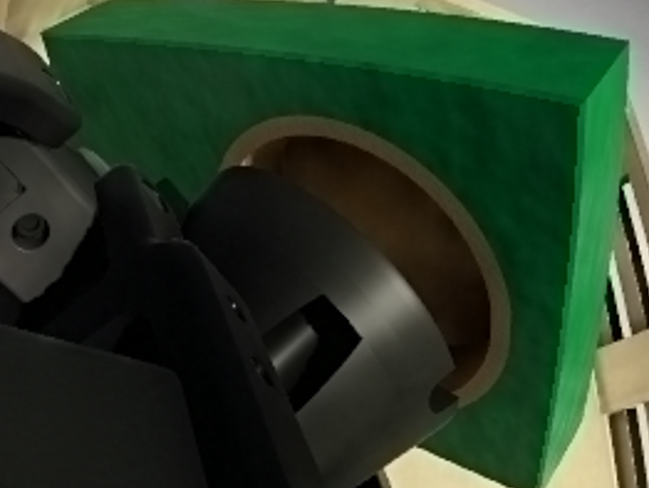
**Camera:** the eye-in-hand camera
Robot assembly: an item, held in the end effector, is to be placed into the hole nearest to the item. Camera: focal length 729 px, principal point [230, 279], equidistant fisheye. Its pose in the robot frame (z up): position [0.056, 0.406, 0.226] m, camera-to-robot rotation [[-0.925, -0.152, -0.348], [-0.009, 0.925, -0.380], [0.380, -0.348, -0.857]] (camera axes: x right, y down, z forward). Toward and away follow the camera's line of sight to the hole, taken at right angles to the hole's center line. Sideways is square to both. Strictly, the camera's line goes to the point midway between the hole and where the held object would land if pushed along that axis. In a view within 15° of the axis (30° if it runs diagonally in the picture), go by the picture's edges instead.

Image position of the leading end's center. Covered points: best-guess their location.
[325, 304]

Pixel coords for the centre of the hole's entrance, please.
[348, 278]

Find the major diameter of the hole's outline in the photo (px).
316 px

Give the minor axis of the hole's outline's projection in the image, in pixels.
198 px

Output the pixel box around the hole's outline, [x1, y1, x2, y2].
[228, 135, 490, 399]

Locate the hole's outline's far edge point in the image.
[290, 337]

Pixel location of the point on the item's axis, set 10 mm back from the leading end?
[287, 340]

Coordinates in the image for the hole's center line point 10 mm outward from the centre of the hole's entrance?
[319, 307]

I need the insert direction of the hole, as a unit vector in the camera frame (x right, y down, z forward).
[0.65, -0.56, 0.51]

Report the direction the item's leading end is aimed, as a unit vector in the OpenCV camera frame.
[0.72, -0.63, 0.29]

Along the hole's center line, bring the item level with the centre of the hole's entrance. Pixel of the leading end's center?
[361, 269]

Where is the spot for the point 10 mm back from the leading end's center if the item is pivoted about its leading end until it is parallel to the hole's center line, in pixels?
[293, 337]

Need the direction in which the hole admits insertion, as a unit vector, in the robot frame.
[-0.69, -0.72, 0.00]

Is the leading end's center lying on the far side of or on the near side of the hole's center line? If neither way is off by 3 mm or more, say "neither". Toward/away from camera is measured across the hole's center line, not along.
near side

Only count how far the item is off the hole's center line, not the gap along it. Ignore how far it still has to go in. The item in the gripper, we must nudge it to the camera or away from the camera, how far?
Away from the camera, 5 mm.

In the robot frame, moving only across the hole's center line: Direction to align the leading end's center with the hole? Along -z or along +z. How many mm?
-z, 5 mm

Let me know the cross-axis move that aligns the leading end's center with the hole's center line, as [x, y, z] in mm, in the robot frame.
[-0.1, 0.1, -4.8]

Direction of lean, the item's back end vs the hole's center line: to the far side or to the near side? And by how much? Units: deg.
far side, 14 degrees
